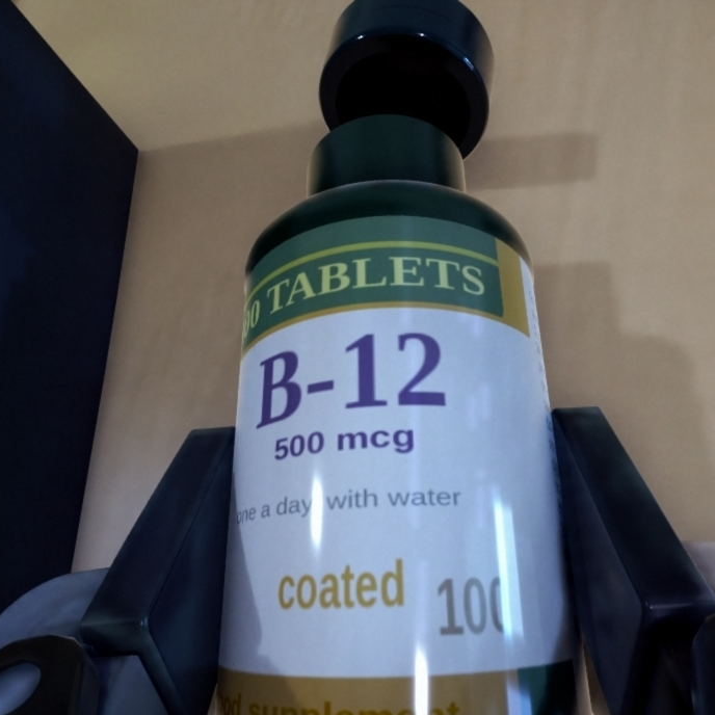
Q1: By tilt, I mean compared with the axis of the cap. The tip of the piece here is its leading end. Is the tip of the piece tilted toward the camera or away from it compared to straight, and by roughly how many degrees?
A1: Away from the camera, 2°
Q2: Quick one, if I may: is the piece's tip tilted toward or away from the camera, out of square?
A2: Away
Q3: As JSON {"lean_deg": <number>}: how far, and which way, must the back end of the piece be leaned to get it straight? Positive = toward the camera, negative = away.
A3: {"lean_deg": -2}
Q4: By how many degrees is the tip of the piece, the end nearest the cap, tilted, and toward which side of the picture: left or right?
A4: 10° to the left
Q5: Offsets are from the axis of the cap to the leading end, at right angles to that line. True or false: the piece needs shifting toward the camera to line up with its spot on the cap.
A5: False
